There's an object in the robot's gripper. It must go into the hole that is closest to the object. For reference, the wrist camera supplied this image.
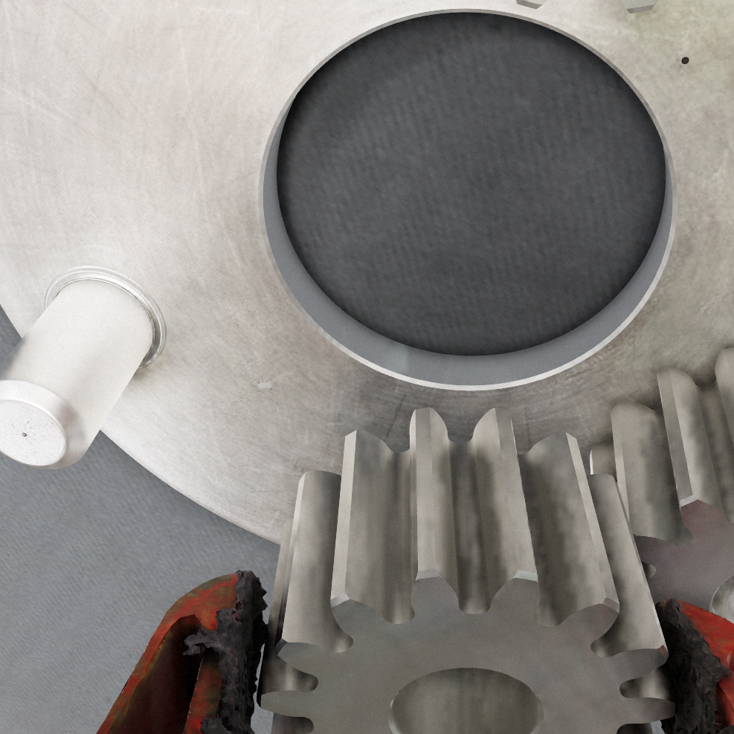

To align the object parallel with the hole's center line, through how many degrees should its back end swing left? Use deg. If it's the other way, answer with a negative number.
7
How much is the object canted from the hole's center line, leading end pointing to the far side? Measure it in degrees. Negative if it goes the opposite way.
3
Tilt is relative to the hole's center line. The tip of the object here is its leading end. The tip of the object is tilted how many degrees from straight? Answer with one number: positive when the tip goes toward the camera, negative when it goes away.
-3°
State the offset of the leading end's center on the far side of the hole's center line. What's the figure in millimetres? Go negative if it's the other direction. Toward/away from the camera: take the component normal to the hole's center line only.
31.3
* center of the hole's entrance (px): (460, 225)
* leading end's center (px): (454, 541)
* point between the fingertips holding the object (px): (457, 636)
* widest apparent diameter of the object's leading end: 343 px
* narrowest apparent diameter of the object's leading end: 246 px
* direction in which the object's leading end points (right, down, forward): [0.03, -0.56, 0.83]
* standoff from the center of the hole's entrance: 23.5 mm
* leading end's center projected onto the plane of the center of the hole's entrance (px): (466, 421)
